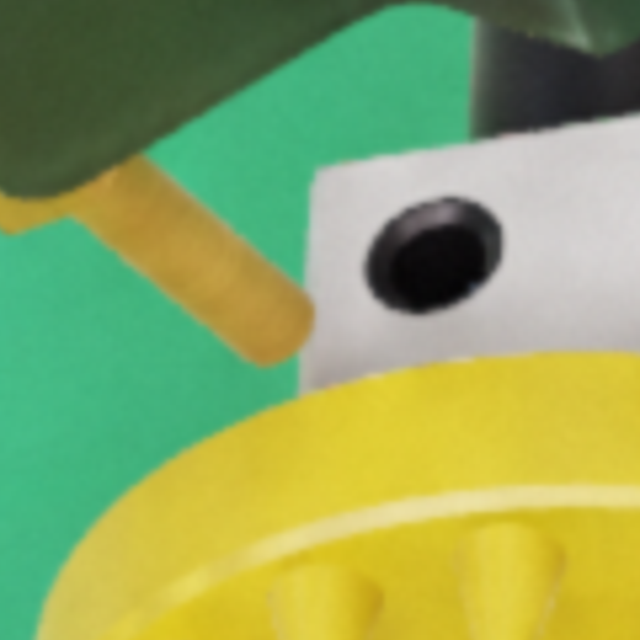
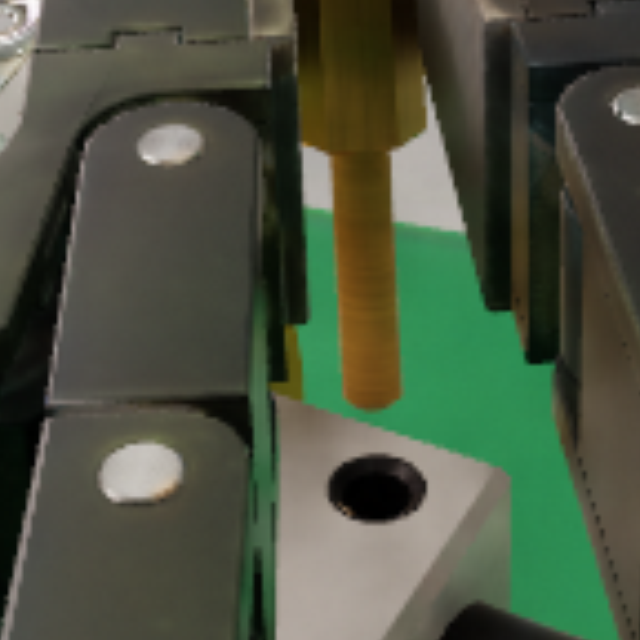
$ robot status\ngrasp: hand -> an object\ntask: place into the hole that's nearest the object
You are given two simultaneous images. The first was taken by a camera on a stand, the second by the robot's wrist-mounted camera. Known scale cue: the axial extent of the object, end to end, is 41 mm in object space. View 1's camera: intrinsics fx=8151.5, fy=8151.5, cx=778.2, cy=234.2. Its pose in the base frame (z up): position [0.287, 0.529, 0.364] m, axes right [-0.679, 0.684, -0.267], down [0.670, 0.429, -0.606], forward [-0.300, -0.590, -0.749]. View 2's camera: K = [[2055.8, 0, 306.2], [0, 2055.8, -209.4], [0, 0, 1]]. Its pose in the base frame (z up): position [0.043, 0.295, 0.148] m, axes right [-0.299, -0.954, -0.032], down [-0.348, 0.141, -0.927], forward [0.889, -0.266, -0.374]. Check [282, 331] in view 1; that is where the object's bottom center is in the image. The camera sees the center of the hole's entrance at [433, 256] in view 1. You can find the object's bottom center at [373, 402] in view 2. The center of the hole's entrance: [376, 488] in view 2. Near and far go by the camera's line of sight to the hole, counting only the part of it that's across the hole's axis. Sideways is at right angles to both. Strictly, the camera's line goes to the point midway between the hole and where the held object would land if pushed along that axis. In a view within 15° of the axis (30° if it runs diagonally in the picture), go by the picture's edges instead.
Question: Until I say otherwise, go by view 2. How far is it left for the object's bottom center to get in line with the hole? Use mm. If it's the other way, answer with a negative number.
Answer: 0

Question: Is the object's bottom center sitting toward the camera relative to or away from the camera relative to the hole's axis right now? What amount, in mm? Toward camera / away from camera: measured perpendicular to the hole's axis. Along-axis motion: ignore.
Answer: Away, 9 mm

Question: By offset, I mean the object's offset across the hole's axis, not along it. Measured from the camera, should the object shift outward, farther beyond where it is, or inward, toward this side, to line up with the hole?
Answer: Inward

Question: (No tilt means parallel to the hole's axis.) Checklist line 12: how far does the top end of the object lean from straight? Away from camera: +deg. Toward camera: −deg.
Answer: 15°
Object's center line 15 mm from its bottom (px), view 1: [136, 209]
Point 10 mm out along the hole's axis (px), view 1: [378, 143]
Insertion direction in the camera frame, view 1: [0.27, 0.61, 0.75]
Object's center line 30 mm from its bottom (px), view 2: [354, 52]
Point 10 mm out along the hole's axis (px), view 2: [374, 385]
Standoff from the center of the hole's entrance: 1 mm
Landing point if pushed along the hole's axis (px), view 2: [373, 412]
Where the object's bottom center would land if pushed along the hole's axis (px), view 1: [288, 342]
